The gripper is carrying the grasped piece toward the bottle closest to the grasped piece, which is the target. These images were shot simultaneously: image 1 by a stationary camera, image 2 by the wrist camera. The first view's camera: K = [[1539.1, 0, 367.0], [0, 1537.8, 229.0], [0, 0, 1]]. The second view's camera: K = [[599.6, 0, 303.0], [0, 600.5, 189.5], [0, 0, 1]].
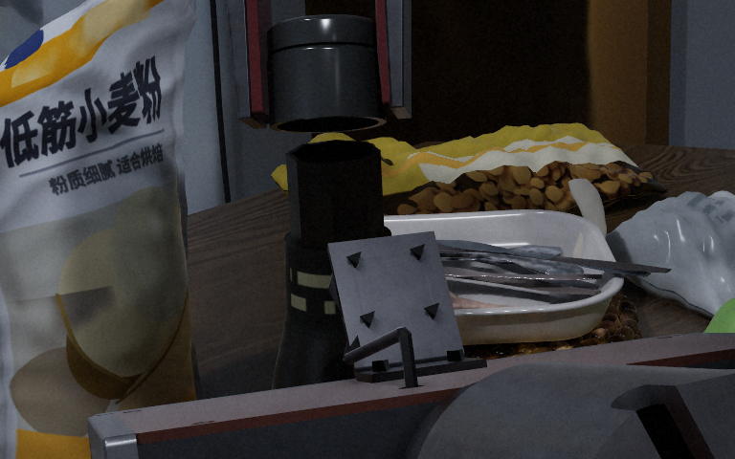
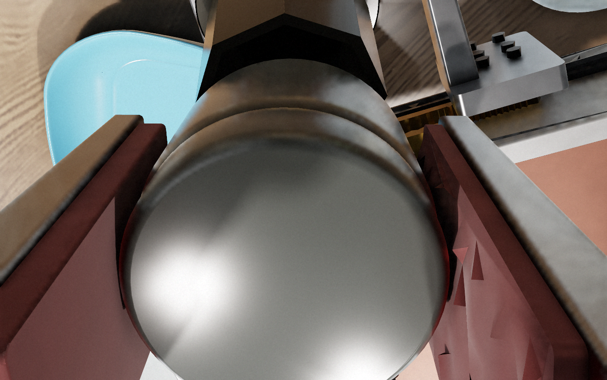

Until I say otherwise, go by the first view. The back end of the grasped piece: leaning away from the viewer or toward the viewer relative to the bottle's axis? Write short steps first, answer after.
If it were straight, the grasped piece would be seen about 76° from end-on
It's seen about 98° from end-on
Its back end leans 98 - 76 = 22° away from the viewer, so its leading end points toward the viewer
=> Away
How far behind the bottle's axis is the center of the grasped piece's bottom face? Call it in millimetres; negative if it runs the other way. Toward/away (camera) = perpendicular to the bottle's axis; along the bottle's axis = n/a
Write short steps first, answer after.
The first view: leading end at (328, 124), bottle at (333, 151)
The second view: leading end at (291, 178), bottle at (291, 100)
Let g be the gap along the axis, d the offset away from the first view's camera, and s the offset to the right in the first view
s ≈ -0.9 mm
In the first view it looks 7.2 mm out along the axis: 0.97 g + 0.26 d = 7.2
In the second view it looks 10.0 mm out along the axis: 0.6 g - 0.79 d - 0.09 s = 10.0
Solving: g = 9.0 mm, d = -5.7 mm
=> -5.7
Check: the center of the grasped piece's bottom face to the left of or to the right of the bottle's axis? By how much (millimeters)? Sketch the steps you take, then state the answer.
Leading end at (328, 124), bottle at (333, 151)
Gap along the axis ≈ 8.9 mm
Pushed straight on, it lands at (329, 157)
Its miss has a component of 3.4 px to the left
Scale that way ≈ 3.69 px/mm
Offset = 3.4 / 3.69 = 0.9 mm
=> Left, 0.9 mm
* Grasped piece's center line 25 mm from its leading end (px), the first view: (323, 32)
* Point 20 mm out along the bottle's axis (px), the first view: (329, 79)
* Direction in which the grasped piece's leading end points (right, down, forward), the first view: [0.05, 1.00, -0.07]
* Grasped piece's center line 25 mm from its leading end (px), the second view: (284, 282)
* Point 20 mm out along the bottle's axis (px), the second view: (294, 210)
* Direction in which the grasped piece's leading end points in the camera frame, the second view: [0.01, -0.40, 0.92]
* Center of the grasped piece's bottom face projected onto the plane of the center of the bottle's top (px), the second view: (290, 134)
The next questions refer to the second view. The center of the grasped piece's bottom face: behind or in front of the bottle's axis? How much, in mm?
Behind, 5.8 mm
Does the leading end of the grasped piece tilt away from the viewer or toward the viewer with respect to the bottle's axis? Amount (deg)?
Away, 22°
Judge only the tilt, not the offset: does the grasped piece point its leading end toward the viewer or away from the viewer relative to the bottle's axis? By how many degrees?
Away, 22°
